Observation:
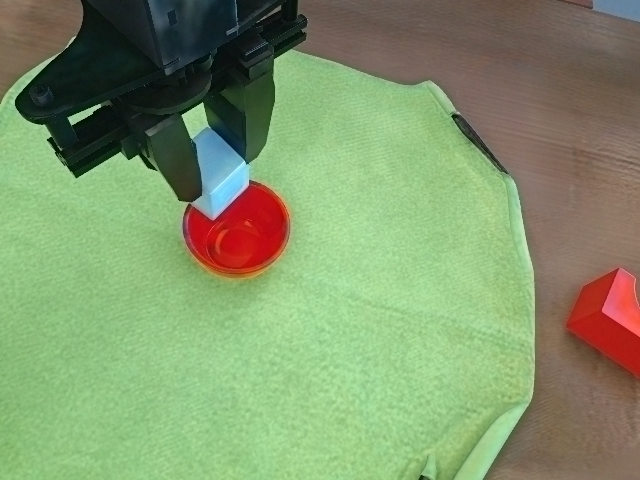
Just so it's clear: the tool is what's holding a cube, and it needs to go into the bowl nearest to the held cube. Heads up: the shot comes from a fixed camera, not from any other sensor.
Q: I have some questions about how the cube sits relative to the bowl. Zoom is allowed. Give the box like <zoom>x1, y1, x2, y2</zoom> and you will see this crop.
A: <zoom>80, 90, 340, 350</zoom>
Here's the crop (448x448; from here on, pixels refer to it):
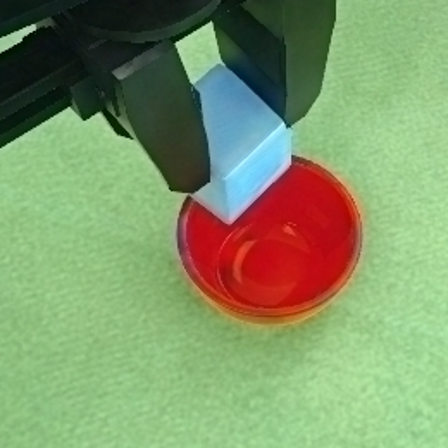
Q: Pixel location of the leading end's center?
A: (227, 169)
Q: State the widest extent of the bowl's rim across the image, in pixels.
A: 168
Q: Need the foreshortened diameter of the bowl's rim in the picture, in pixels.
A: 148
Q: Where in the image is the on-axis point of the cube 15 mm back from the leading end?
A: (223, 138)
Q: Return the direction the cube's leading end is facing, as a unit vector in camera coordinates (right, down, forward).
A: [-0.14, 0.42, 0.90]
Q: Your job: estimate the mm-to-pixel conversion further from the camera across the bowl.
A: 3.5
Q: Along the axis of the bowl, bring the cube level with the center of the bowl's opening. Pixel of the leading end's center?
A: (227, 175)
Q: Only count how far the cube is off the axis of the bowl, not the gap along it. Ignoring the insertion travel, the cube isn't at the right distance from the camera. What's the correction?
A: Bring it closer to the camera.
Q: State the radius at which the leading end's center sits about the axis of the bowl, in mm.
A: 19.5
